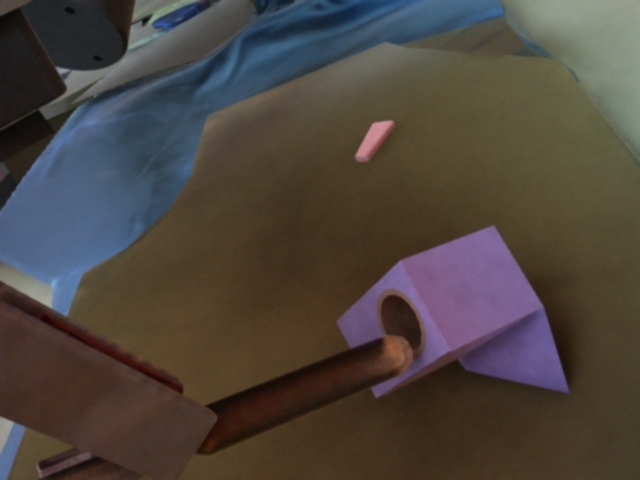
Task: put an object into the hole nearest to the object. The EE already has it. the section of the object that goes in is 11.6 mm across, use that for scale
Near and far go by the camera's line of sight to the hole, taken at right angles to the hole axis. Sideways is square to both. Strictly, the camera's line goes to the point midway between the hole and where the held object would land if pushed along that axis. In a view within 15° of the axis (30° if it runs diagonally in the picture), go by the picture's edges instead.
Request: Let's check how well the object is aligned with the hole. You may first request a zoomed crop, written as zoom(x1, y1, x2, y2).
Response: zoom(280, 240, 480, 440)
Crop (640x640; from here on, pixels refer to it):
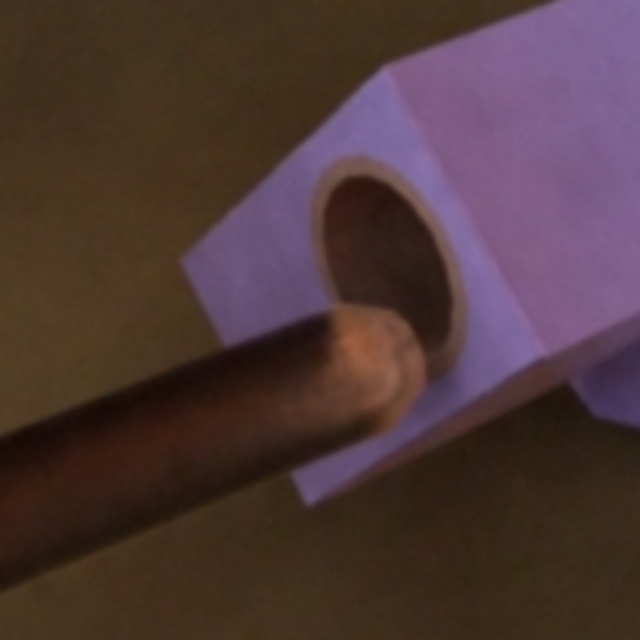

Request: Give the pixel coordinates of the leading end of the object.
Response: [399, 352]

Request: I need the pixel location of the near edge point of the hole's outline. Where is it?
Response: [438, 243]

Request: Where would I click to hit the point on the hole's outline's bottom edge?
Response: [428, 361]

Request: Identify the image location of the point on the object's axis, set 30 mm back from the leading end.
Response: [97, 475]

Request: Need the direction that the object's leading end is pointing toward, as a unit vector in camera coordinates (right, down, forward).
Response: [0.86, -0.26, 0.44]

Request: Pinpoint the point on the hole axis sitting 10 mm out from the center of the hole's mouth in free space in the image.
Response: [296, 307]

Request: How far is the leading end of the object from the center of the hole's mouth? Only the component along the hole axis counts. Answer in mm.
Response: 3.3 mm

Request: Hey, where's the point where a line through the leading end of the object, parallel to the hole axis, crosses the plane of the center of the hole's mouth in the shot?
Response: [427, 339]

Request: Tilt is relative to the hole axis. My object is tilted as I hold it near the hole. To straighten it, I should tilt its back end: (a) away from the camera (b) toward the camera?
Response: b

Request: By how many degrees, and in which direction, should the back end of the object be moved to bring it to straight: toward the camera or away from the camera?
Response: 4°, toward the camera

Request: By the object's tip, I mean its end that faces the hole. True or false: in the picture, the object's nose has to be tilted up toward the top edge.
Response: True

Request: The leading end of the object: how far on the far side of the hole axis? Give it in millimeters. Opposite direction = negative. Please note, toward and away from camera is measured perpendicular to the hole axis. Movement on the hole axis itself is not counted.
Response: -1.4

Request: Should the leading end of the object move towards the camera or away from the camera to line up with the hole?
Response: Away
